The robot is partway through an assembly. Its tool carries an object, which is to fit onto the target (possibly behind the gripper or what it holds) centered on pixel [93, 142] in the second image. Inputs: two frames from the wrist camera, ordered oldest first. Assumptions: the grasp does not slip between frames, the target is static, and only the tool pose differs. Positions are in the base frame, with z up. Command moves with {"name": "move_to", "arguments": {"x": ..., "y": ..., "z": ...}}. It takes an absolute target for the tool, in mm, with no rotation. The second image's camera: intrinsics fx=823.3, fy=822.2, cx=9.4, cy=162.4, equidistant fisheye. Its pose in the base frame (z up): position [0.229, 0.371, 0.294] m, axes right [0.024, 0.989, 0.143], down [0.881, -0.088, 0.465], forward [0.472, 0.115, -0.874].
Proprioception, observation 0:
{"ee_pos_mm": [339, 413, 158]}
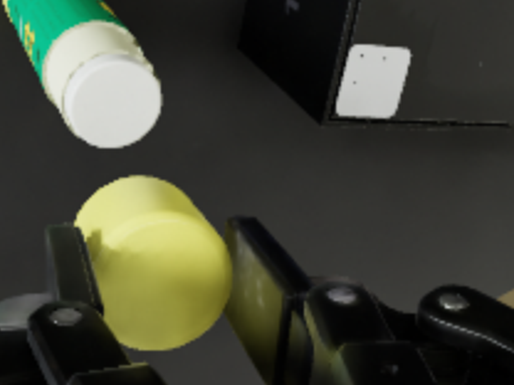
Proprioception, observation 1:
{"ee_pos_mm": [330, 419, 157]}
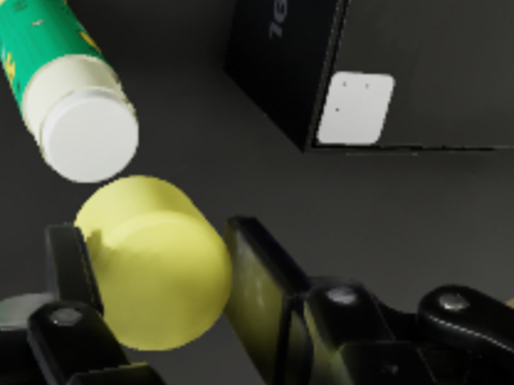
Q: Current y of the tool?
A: 419
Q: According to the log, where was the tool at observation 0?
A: [339, 413, 158]
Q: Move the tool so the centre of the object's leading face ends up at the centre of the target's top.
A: {"name": "move_to", "arguments": {"x": 320, "y": 416, "z": 126}}
